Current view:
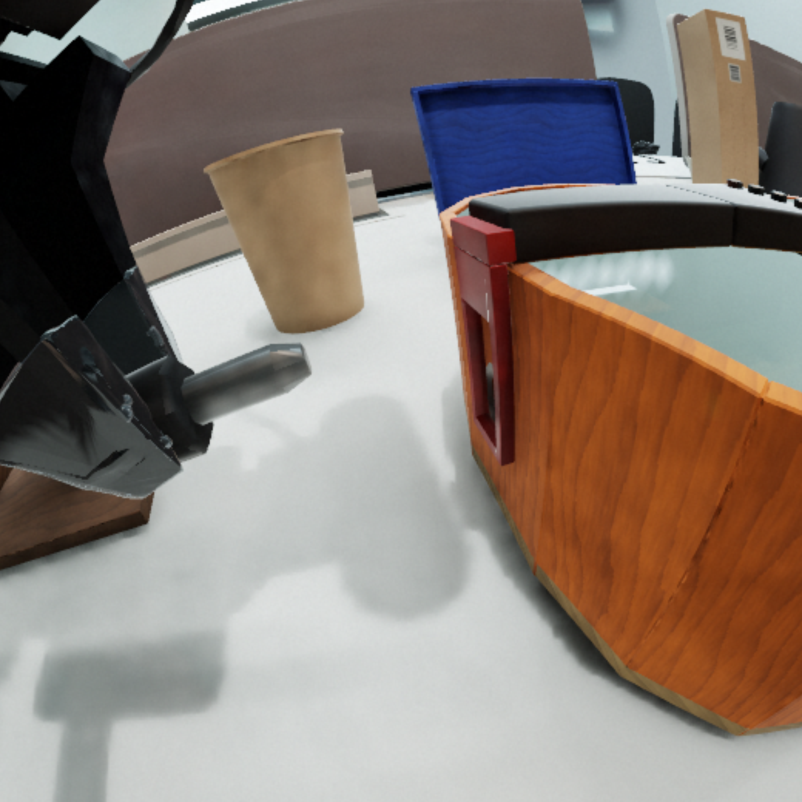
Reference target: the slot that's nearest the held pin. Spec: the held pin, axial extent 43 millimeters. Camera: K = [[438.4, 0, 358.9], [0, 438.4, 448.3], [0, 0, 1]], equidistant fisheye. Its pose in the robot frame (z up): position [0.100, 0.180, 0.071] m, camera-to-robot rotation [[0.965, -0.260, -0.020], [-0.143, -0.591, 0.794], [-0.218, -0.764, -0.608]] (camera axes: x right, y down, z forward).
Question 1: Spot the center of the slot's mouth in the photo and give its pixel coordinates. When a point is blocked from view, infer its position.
x=482, y=375

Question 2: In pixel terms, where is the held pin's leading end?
x=307, y=358

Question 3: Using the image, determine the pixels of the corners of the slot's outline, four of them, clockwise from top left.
x=465, y=304, x=488, y=324, x=495, y=443, x=477, y=415

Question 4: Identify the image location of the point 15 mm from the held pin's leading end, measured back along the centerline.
x=224, y=389

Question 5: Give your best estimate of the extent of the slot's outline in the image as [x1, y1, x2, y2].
[465, 304, 495, 443]

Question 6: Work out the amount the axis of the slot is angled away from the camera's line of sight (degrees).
73

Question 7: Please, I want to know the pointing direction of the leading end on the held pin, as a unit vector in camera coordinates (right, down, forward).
[0.95, -0.32, -0.06]

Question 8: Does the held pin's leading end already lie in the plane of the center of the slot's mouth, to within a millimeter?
no

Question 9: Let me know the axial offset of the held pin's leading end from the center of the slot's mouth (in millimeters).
29.2

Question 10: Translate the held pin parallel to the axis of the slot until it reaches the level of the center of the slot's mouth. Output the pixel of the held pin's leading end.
x=477, y=314

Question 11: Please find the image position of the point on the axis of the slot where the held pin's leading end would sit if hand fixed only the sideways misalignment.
x=326, y=417

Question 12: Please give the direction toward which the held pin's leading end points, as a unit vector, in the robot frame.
[1.00, 0.00, 0.07]

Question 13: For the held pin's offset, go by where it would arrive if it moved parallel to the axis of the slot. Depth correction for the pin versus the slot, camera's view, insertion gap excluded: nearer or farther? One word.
farther

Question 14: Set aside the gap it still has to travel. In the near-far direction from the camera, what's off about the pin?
It's too near the camera.

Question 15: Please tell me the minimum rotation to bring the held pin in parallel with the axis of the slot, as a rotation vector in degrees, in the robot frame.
[0, 4, 0]

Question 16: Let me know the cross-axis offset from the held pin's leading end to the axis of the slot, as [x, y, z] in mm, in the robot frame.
[0.1, 0.5, -12.3]

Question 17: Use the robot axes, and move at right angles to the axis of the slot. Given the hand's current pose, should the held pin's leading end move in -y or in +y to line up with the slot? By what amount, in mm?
0.5 mm +y

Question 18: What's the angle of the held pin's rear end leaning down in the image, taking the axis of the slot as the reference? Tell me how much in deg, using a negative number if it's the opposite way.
4

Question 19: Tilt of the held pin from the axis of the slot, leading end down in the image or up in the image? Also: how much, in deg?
4° up

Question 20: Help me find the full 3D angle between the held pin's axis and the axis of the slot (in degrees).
4
